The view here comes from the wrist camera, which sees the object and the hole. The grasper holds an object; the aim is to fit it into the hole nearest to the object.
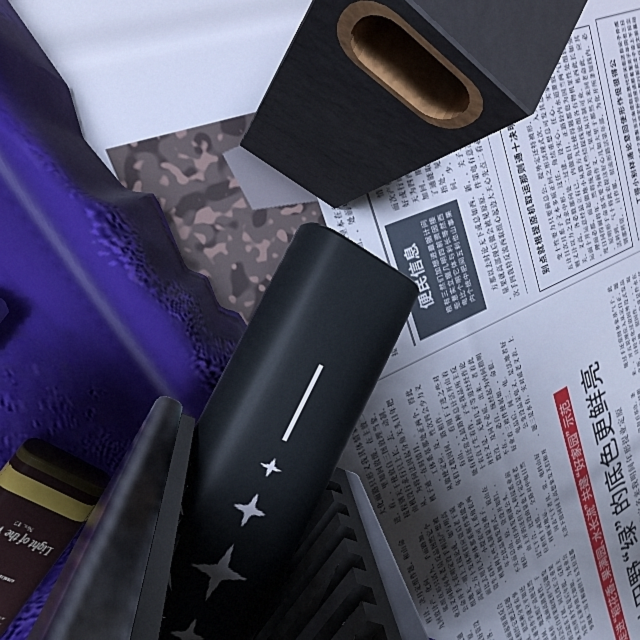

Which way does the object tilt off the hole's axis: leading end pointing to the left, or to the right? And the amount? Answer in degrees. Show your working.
Leading end at (361, 258)
50 mm back along its center line: (204, 572)
If it were straight, that would be at (203, 572)
The difference has a component of 1.9 px to the right
At about 7.19 px/mm, that's 1.9 / 7.19 = 0.3 mm
Its tail end leans asin(0.3 / 50) = 0° that way
=> 0°
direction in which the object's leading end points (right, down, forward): [0.45, -0.89, 0.09]
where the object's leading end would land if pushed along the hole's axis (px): (446, 90)
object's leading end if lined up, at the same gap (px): (323, 238)
